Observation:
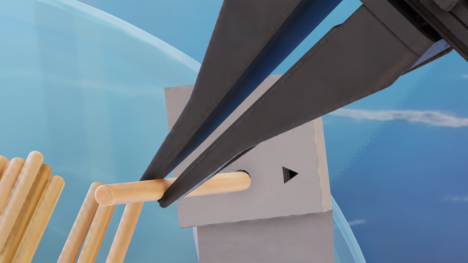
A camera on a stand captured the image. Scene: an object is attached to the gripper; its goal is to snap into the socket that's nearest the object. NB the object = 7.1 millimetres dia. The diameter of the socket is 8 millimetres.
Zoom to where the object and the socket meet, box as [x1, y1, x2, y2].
[190, 140, 290, 240]
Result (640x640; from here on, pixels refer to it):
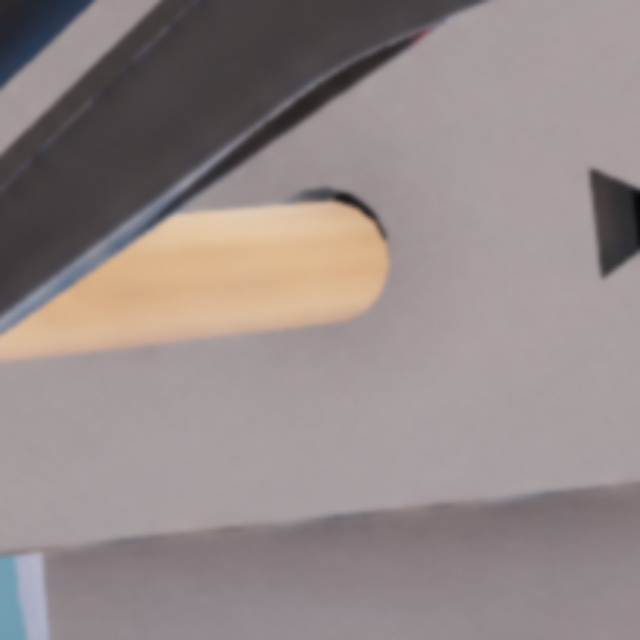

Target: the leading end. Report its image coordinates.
[328, 262]

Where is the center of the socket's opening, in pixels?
[322, 254]

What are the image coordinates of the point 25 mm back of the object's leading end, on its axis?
[272, 267]

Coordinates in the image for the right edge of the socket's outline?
[388, 254]

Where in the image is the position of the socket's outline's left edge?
[255, 254]

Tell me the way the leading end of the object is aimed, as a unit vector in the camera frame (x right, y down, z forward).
[0.13, 0.01, 0.99]

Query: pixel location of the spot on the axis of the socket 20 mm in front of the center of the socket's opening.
[278, 259]

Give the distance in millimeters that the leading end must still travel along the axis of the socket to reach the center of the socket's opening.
Unclear from nearly end-on: probably 0 to 53 mm. A side view would help.

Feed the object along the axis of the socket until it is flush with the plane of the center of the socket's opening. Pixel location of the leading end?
[380, 256]

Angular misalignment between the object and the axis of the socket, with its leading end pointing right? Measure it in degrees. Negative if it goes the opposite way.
0

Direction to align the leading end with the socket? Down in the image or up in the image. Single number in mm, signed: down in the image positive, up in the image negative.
0
